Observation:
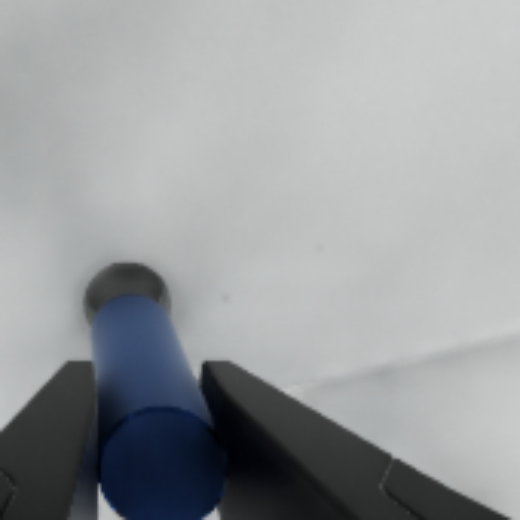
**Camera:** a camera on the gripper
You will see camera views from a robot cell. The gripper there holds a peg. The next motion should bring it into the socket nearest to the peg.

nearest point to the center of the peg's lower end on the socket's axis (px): (128, 308)
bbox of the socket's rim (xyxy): [84, 262, 170, 346]
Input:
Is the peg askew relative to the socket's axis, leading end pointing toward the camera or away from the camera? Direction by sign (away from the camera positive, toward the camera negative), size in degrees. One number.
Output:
0
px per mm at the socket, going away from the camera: 5.0
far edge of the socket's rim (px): (136, 346)
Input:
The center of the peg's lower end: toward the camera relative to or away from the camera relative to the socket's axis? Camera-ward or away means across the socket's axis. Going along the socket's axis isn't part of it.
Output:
away
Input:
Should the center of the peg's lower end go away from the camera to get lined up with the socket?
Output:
no
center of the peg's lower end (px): (131, 333)
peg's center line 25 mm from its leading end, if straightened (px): (143, 387)
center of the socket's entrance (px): (127, 304)
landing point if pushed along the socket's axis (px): (130, 329)
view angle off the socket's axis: 17°
